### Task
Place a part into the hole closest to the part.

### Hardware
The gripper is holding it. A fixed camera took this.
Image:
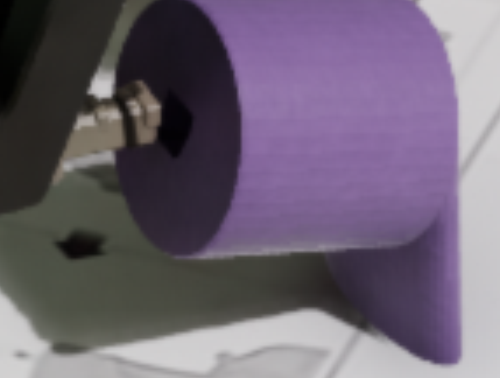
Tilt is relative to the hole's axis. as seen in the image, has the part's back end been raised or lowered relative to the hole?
it's been lowered.

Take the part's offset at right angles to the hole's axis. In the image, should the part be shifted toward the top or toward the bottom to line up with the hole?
Toward the bottom

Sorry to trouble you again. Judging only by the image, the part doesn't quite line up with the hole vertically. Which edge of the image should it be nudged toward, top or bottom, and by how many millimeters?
Bottom, 1.6 mm

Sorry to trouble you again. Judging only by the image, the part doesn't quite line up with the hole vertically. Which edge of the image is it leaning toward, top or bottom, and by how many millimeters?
Top, 1.6 mm

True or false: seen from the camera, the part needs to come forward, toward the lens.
True

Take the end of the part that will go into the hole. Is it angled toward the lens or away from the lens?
Toward the lens
